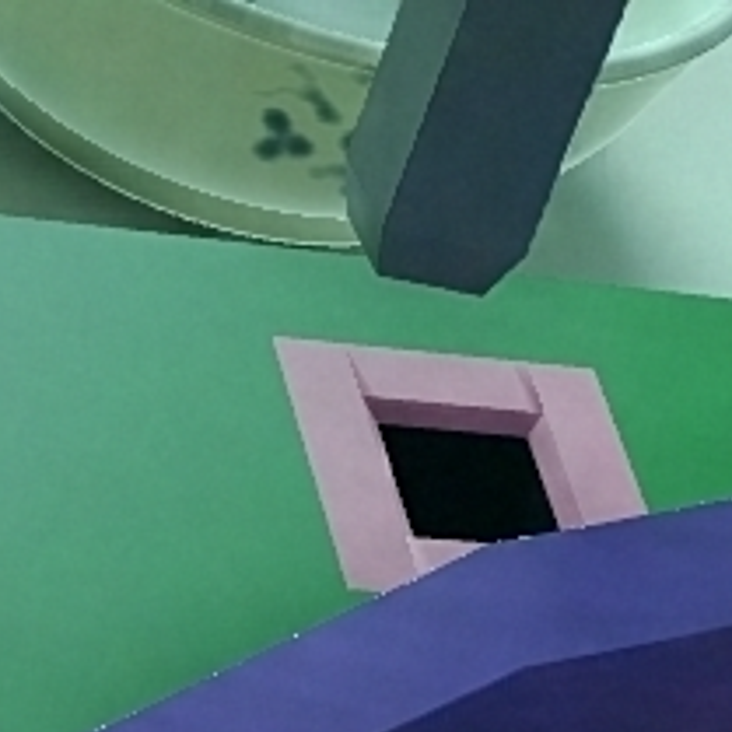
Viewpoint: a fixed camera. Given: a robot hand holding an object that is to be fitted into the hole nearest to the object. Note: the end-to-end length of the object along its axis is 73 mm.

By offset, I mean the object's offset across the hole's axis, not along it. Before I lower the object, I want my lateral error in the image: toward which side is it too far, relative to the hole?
The left.
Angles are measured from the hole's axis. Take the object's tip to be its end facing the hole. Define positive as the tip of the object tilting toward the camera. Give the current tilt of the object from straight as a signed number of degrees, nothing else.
11.9
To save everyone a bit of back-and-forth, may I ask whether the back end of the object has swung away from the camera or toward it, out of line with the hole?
Away
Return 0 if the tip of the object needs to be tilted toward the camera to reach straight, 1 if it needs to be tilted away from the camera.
1
